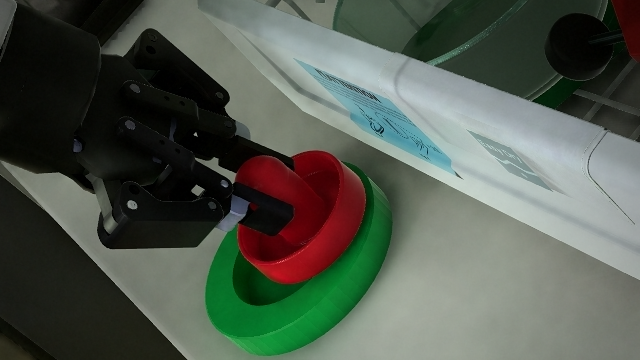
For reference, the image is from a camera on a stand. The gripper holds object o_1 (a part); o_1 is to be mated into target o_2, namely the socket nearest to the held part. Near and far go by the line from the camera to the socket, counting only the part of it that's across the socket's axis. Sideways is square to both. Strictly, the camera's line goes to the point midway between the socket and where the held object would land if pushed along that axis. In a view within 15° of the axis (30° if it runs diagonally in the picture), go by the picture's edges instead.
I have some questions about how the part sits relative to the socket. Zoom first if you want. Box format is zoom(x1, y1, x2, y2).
zoom(190, 80, 470, 360)
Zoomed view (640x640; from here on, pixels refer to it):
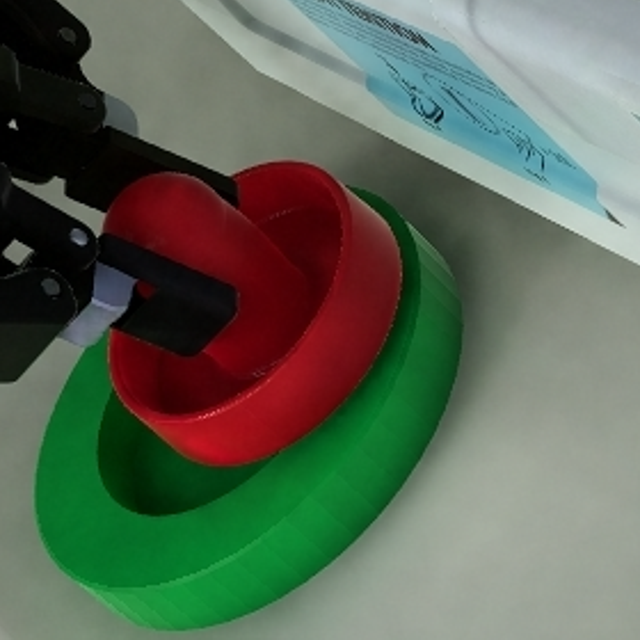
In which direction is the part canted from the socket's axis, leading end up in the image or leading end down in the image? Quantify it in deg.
up, 2°
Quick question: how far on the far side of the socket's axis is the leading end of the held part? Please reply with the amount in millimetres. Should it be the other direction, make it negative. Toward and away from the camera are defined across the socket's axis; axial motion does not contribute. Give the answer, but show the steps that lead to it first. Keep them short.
Leading end at [278, 333], socket at [219, 380]
Gap along the axis ≈ 2.9 mm
Pushed straight in, it lands at [285, 339]
Its miss has a component of 21.3 px towards the camera
Scale that way ≈ 2.32 px/mm
Offset = 21.3 / 2.32 = 9.2 mm
Answer: -9.2
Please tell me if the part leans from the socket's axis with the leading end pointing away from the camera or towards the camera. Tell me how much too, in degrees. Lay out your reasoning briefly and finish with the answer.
If it were straight, the part would be seen about 56° from end-on
It's seen about 52° from end-on
Its back end leans 56 - 52 = 4° towards the camera, so its leading end points away from the camera
Answer: away, 4°
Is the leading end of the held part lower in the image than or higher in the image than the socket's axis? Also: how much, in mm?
higher, 18.1 mm
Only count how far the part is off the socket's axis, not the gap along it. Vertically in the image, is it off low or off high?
High
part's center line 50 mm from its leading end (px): [147, 222]
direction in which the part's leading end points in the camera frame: [0.60, 0.53, 0.60]
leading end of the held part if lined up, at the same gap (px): [212, 373]
